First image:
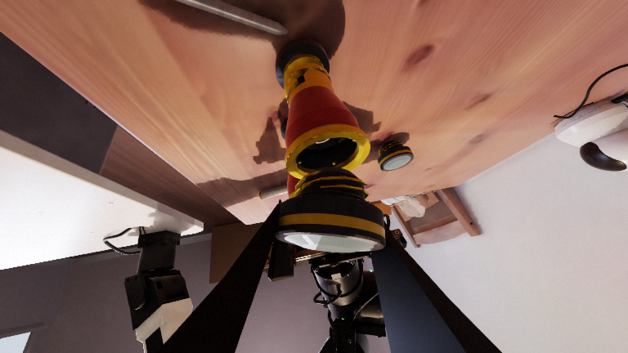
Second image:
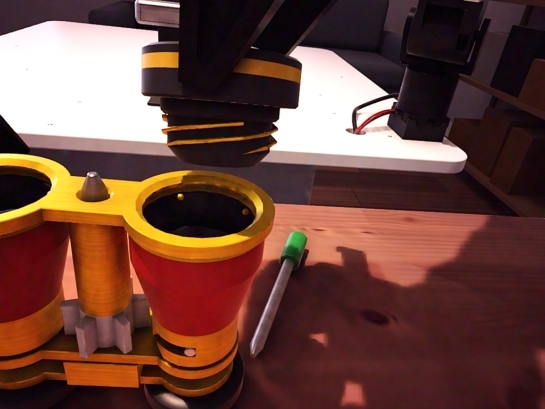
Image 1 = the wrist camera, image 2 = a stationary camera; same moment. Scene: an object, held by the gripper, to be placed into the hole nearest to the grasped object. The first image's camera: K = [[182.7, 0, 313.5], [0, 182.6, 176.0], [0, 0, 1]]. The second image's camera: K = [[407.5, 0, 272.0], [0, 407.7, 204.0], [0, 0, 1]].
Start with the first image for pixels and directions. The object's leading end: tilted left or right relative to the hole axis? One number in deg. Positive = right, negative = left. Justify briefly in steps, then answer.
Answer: Leading end at (331, 178)
30 mm back along its center line: (328, 233)
If it were straight, that would be at (346, 232)
The difference has a component of 17.2 px left
At about 2.02 px/mm, that's 17.2 / 2.02 = 8.5 mm
Its back end leans asin(8.5 / 30) = 16° that way, so its leading end points right
=> 16
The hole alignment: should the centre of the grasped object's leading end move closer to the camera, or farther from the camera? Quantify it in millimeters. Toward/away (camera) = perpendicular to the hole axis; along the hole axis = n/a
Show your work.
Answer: The first image: leading end at (331, 178), hole at (328, 160)
The second image: leading end at (218, 161), hole at (200, 202)
Let g be the gap along the axis, d the offset away from the first image's camera, and s the offset to the right in the first image
s ≈ -0.9 mm
In the first image it looks 10.4 mm out along the axis: 0.87 g + 0.5 d = 10.4
In the second image it looks 5.6 mm across the axis (right is positive): -0.98 d + 0.21 s = 5.6
Solving: g = 15.3 mm, d = -5.9 mm
=> Farther, 5.9 mm
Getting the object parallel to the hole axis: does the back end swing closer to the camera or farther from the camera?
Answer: Farther
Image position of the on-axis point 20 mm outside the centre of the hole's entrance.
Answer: (336, 189)
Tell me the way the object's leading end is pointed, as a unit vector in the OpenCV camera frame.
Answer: [0.10, -0.88, 0.46]
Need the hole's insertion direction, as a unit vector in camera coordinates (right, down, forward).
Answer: [-0.20, -0.88, 0.44]
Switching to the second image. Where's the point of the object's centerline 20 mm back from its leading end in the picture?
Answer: (221, 102)
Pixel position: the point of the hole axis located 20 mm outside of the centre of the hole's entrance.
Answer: (202, 150)
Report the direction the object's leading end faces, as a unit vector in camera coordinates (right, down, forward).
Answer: [-0.08, 0.97, 0.22]
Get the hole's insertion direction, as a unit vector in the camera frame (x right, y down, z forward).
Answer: [-0.11, 0.86, 0.49]
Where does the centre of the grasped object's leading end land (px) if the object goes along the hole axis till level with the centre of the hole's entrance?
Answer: (216, 200)
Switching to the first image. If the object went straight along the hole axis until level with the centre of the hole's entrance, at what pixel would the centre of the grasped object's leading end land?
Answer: (325, 156)
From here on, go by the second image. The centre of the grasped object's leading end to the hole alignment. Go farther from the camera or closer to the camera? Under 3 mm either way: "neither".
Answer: neither
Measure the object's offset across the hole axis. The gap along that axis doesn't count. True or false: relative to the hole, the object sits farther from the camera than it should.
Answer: True
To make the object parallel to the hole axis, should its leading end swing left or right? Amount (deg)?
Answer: 0°
